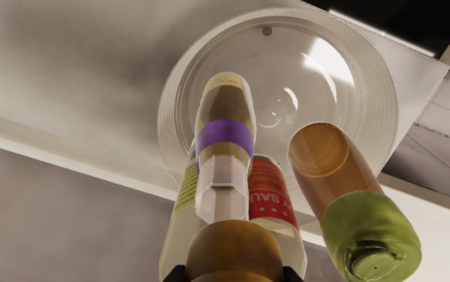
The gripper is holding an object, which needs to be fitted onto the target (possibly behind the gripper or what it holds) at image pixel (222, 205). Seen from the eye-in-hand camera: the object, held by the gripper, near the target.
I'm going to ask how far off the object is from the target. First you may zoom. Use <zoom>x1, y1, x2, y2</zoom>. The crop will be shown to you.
<zoom>140, 102, 320, 282</zoom>
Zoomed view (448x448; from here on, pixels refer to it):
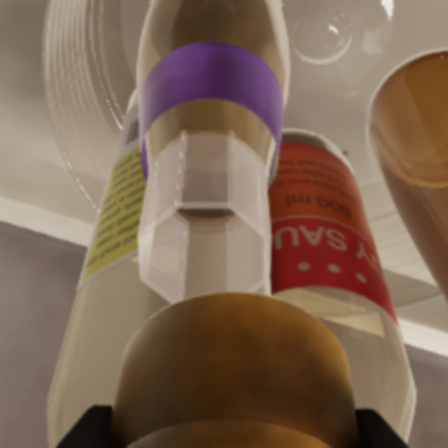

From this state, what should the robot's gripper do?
Swing the object's rear end 5 degrees closer to the camera, pivoting on its leading end. Shift the object 6 mm left and 8 mm farther from the camera. Then slide it straight on.

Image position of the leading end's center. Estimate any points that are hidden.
(234, 371)

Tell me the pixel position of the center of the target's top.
(204, 258)

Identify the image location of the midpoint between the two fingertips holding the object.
(232, 442)

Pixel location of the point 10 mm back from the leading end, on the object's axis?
(233, 431)

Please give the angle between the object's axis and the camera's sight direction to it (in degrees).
51 degrees

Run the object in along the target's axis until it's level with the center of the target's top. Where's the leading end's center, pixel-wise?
(233, 224)

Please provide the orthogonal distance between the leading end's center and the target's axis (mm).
10 mm
